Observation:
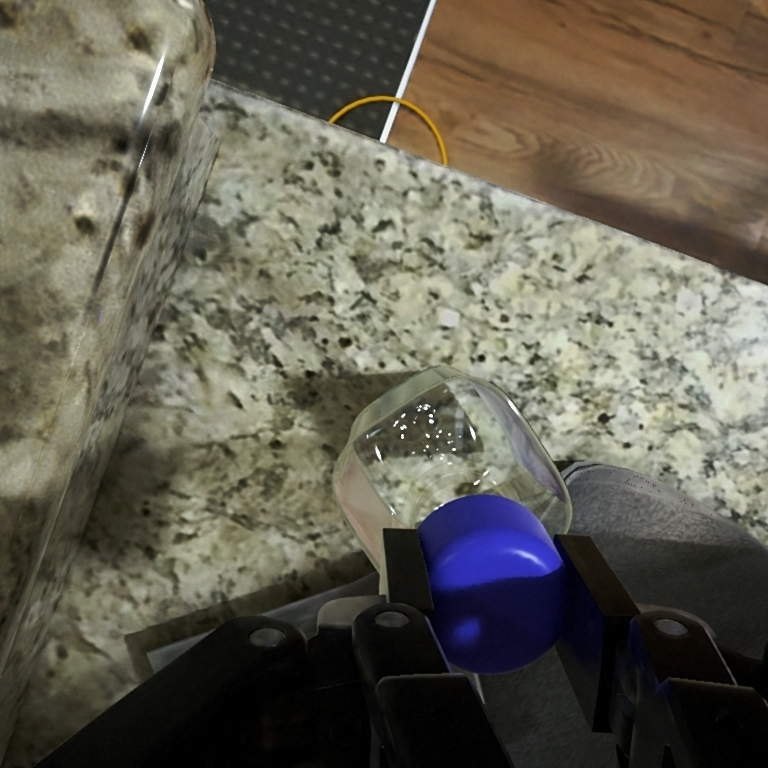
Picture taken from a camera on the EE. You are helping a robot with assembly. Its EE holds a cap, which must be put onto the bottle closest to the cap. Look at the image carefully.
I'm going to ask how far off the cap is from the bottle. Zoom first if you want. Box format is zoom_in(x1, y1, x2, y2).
zoom_in(360, 480, 600, 720)
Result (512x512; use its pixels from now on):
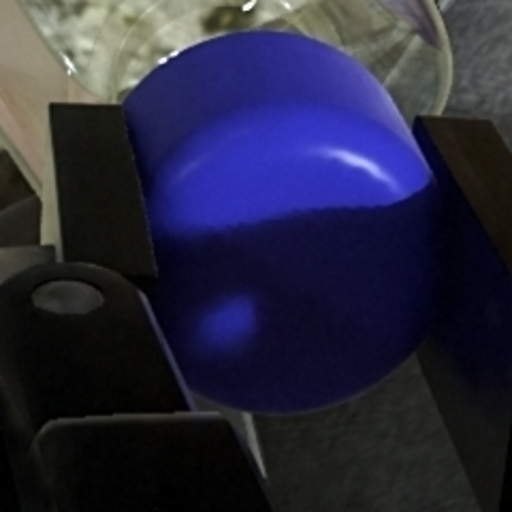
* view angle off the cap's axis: 27.9°
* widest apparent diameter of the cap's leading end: 316 px
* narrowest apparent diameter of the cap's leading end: 287 px
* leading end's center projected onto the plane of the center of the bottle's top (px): [232, 121]
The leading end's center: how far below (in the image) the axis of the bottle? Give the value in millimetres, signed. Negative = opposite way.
0
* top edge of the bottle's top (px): [229, 4]
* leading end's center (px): [253, 177]
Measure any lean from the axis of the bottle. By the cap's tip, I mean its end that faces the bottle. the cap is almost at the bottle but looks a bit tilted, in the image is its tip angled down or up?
its tip is angled up.
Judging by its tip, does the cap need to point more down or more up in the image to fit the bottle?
down
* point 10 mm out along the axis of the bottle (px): [237, 141]
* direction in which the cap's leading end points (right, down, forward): [-0.05, -0.24, 0.97]
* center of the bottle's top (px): [228, 118]
